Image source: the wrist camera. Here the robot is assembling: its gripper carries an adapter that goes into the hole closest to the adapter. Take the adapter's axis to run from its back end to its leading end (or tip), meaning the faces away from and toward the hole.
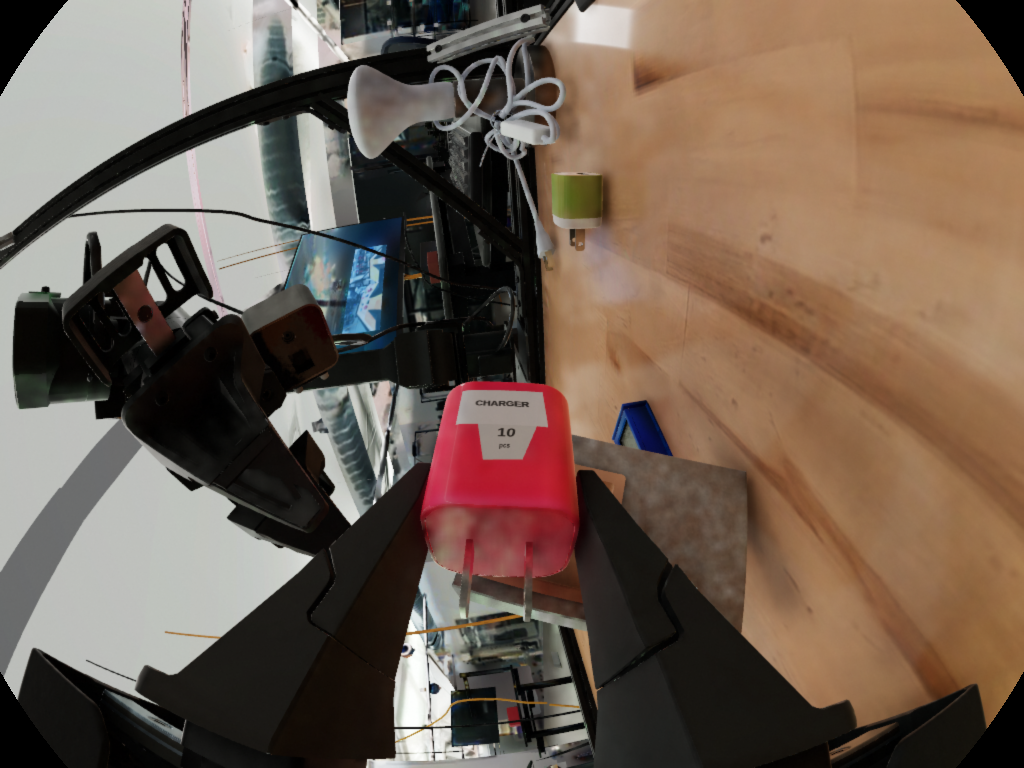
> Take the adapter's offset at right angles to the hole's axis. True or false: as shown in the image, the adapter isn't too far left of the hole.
False
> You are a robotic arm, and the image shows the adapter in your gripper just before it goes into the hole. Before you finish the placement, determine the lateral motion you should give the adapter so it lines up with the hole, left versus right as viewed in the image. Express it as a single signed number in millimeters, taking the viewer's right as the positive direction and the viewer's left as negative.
+15 mm
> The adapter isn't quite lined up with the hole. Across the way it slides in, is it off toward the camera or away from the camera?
toward
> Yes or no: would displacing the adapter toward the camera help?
No
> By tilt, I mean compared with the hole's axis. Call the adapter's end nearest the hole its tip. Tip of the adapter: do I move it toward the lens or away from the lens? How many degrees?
Away from the lens, 11°
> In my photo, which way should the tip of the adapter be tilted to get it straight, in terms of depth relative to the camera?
Away from the camera
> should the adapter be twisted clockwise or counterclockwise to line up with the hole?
clockwise
